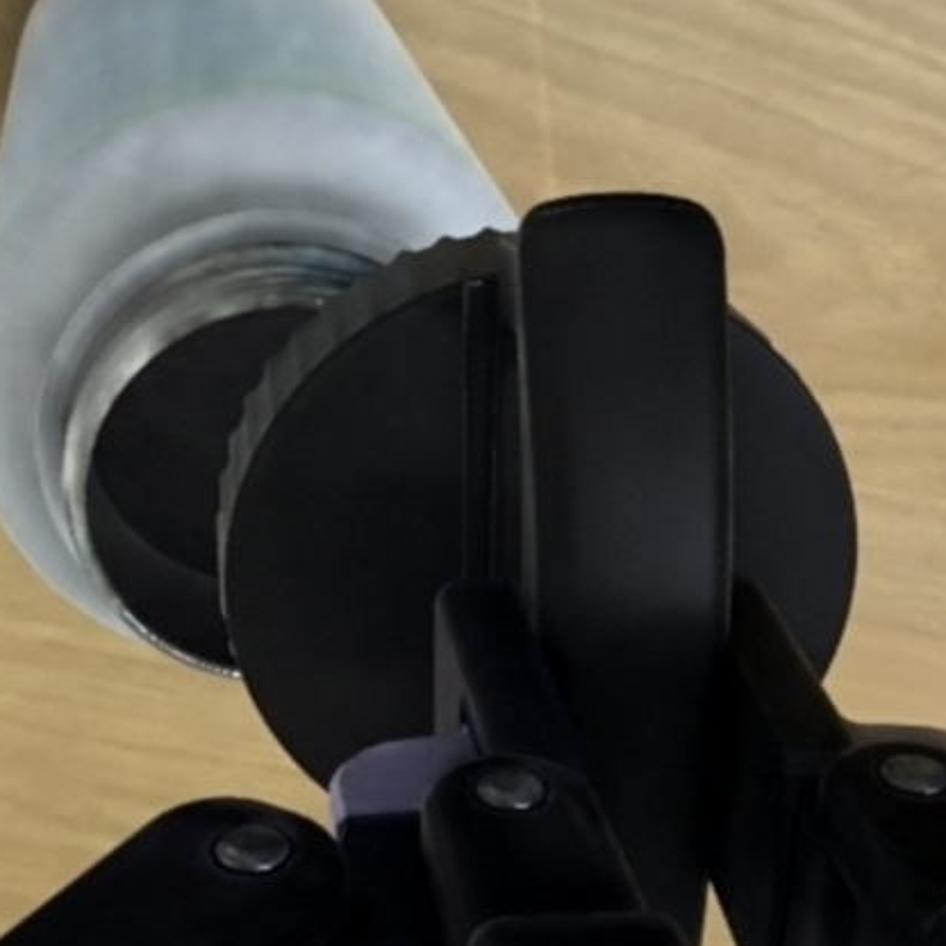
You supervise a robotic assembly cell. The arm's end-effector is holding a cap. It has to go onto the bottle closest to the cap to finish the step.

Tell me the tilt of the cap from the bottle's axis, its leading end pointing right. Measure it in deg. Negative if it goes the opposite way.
1
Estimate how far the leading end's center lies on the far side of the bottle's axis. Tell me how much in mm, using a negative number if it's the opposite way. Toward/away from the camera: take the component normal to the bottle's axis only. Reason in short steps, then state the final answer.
Leading end at (512, 517), bottle at (285, 501)
Gap along the axis ≈ 28.7 mm
Pushed straight on, it lands at (470, 421)
Its miss has a component of 20.8 px toward the camera
Scale that way ≈ 6.87 px/mm
Offset = 20.8 / 6.87 = 3.0 mm
=> -3.0
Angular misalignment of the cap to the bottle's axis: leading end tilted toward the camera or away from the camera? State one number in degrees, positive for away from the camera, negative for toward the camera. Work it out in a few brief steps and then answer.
If it were straight, the cap would be seen about 28° from end-on
It's seen about 21° from end-on
Its tail end leans 28 - 21 = 7° toward the camera, so its leading end points away from the camera
=> 7
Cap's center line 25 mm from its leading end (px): (548, 596)
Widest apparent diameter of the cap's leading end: 593 px
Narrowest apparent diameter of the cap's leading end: 546 px
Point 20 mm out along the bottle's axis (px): (299, 570)
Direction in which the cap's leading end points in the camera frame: [-0.03, -0.35, 0.94]
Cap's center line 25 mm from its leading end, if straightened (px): (558, 620)
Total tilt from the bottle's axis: 7°
